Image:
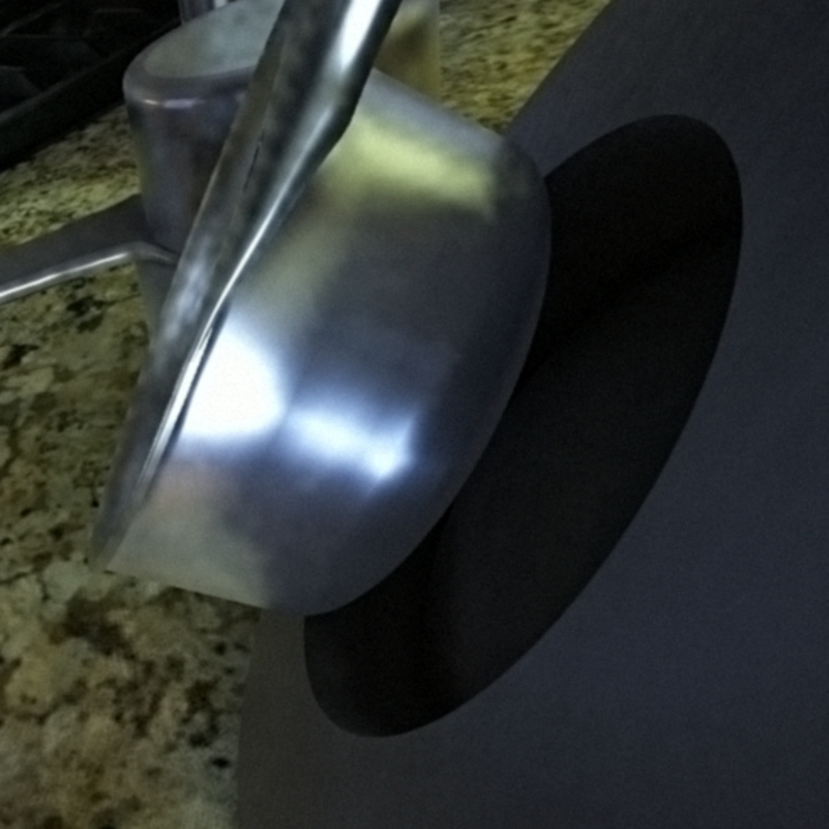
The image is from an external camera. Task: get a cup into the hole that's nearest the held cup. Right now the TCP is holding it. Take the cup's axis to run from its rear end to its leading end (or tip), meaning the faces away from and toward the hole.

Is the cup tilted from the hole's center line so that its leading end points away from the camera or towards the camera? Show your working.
If it were straight, the cup would be seen about 75° from end-on
It's seen about 68° from end-on
Its rear end leans 75 - 68 = 7° towards the camera, so its leading end points away from the camera
Answer: away

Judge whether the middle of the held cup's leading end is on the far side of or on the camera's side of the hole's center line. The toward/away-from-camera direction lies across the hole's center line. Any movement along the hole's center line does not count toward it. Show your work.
Leading end at (373, 399), hole at (438, 446)
Gap along the axis ≈ 6.3 mm
Pushed straight in, it lands at (423, 419)
Its miss has a component of 26.7 px away from the camera
Scale that way ≈ 3.27 px/mm
Offset = 26.7 / 3.27 = 8.2 mm
Answer: far side

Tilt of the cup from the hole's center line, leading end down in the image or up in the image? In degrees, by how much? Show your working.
Leading end at (373, 399)
20 mm back along its center line: (215, 342)
If it were straight, that would be at (215, 338)
The difference has a component of 4.2 px down in the image
At about 8.92 px/mm, that's 4.2 / 8.92 = 0.5 mm
Its rear end leans asin(0.5 / 20) = 1° that way, so its leading end points up in the image
Answer: 1° up

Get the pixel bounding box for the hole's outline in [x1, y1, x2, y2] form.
[303, 114, 740, 735]

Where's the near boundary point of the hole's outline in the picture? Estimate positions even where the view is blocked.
(627, 528)
